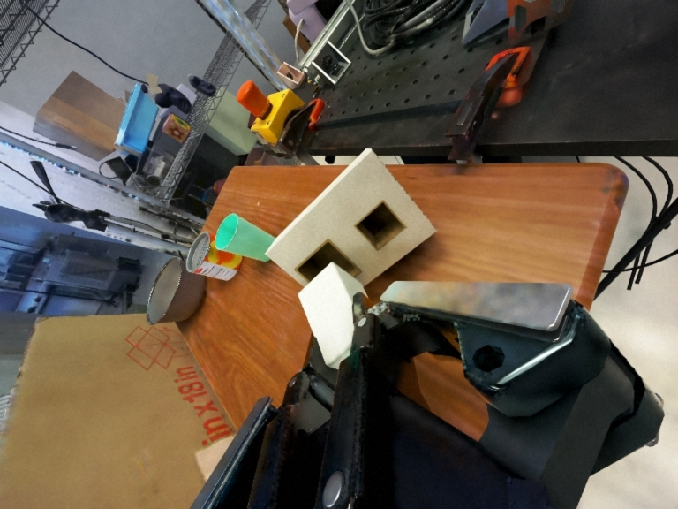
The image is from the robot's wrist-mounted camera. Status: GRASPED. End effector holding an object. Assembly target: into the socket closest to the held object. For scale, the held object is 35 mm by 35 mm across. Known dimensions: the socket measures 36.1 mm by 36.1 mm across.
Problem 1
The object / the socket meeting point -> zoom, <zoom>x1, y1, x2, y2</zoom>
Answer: <zoom>250, 200, 410, 360</zoom>
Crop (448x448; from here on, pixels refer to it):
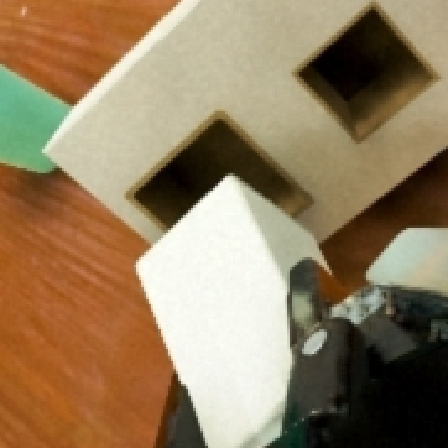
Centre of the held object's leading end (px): [225, 246]
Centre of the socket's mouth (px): [219, 198]
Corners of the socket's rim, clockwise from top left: [131, 195], [220, 116], [307, 201], [218, 271]
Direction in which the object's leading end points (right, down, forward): [-0.32, -0.54, 0.78]
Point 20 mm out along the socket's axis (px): [215, 235]
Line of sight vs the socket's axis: 29°
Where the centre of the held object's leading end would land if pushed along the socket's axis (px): [229, 209]
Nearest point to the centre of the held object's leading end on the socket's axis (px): [215, 235]
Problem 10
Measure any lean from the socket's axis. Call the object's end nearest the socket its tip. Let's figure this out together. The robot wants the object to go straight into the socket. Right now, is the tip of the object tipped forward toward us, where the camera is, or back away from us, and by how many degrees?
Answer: Forward toward us, 8 degrees.
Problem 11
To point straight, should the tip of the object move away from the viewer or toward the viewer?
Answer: away
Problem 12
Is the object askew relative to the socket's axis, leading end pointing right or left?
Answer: Left
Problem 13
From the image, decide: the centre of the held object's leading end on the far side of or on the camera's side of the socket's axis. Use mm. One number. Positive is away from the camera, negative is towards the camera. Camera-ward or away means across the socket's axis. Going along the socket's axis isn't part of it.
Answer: 3.2
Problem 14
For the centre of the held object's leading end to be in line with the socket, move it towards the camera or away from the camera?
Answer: Towards
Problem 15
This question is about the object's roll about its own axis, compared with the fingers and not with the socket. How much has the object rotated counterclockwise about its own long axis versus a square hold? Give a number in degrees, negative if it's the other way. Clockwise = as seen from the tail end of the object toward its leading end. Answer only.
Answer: 1
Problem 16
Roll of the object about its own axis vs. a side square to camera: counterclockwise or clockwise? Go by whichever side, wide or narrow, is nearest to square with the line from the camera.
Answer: Counterclockwise
